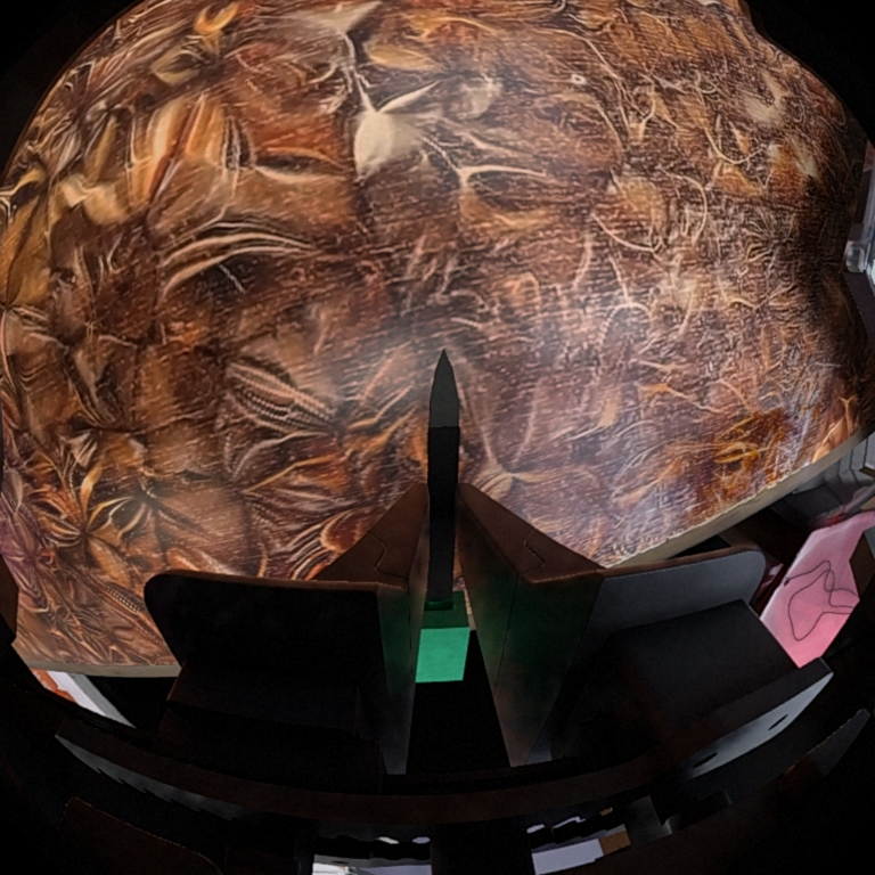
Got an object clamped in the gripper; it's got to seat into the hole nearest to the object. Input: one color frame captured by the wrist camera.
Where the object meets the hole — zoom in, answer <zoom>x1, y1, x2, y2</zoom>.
<zoom>380, 510, 500, 630</zoom>
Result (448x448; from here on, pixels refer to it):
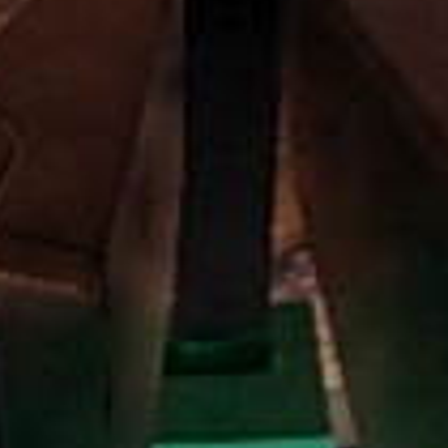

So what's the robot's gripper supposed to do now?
Swing the object's tail end 8 degrees closer to the camera, pivoting on its leading end. Roll it 9 degrees clockwise, as seen from its tail end. Move the object 2.6 mm closer to the camera. Then slide it straight in.

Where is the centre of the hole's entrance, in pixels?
(218, 358)

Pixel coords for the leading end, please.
(221, 332)

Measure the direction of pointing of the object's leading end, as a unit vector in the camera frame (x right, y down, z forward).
[-0.02, 0.93, 0.36]

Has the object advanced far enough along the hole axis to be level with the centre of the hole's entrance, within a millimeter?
yes

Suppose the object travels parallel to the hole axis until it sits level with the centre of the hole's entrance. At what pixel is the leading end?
(221, 335)

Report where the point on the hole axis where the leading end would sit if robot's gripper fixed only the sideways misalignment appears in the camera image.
(218, 355)

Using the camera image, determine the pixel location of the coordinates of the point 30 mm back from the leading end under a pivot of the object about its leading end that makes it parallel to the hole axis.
(230, 89)
